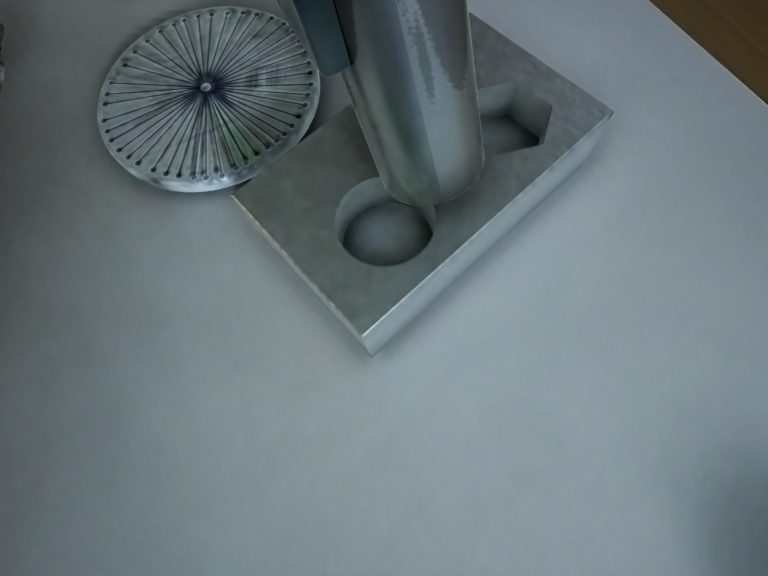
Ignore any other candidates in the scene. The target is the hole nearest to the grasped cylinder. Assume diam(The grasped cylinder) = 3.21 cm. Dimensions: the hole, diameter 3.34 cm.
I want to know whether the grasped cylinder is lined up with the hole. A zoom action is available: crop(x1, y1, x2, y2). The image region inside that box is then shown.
crop(240, 0, 630, 390)
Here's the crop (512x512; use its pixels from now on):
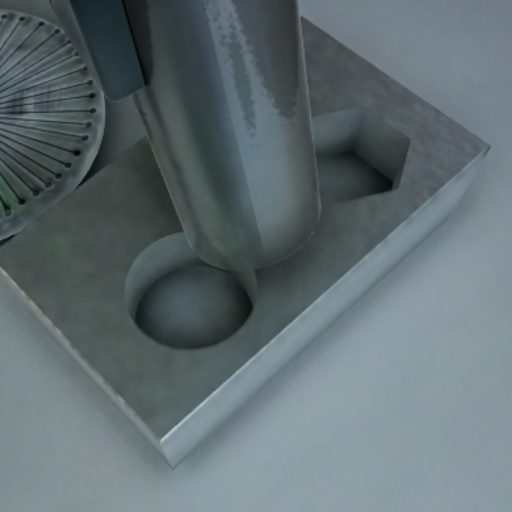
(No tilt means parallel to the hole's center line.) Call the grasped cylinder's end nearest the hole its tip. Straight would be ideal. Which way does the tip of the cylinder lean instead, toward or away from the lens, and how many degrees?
Toward the lens, 11°
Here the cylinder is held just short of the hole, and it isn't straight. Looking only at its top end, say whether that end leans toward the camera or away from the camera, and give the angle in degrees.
Away from the camera, 11°
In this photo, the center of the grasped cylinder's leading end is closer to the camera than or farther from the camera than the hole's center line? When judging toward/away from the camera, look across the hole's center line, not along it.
farther
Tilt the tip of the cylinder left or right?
Left
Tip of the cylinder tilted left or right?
Right
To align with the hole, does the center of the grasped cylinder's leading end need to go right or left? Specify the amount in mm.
left, 15.6 mm
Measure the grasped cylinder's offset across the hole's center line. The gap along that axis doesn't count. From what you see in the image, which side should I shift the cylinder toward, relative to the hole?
The left
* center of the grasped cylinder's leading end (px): (252, 219)
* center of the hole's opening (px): (190, 288)
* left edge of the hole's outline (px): (124, 290)
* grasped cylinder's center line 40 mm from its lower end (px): (212, 60)
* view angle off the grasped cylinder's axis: 46°
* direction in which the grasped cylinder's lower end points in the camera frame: [0.27, 0.50, 0.83]
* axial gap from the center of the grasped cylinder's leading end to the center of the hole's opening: 11.6 mm
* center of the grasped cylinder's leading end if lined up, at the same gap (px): (187, 264)
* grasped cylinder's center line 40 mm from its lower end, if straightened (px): (260, 82)
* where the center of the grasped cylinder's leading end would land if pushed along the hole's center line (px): (250, 246)
